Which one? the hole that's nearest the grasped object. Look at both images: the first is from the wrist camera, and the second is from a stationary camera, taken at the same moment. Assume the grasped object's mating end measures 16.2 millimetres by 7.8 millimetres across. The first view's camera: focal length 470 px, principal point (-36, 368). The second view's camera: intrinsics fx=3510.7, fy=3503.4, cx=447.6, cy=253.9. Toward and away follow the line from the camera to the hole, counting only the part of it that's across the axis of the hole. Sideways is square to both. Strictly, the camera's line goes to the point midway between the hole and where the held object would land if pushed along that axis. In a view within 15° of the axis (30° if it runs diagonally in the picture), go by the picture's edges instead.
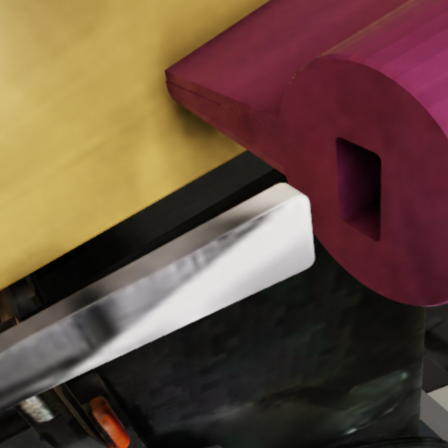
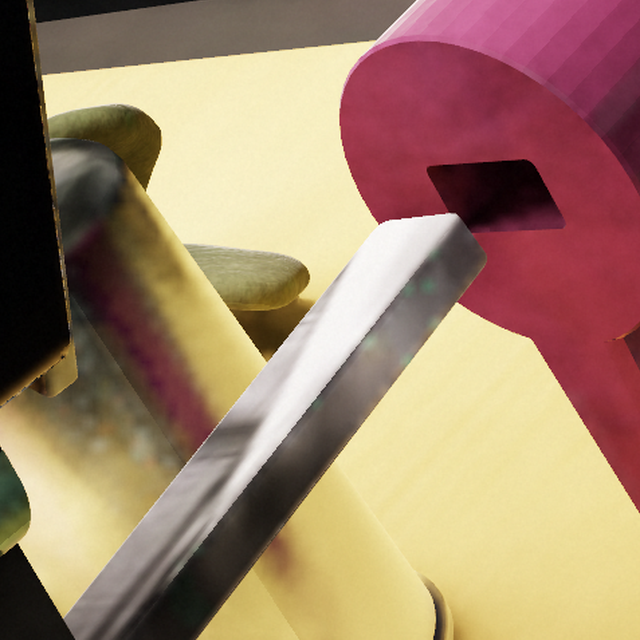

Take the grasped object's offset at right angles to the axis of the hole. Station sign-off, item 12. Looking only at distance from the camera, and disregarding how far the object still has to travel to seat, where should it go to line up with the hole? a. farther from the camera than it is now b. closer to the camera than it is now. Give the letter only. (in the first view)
a
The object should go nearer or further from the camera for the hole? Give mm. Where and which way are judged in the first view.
Further, 2.1 mm.
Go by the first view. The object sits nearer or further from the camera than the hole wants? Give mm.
Nearer, 2.1 mm.
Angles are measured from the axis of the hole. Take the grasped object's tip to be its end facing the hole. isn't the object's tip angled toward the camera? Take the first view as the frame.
yes
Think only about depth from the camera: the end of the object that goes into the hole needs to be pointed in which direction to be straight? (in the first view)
Away from the camera
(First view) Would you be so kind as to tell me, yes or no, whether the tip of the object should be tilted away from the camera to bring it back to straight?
Yes
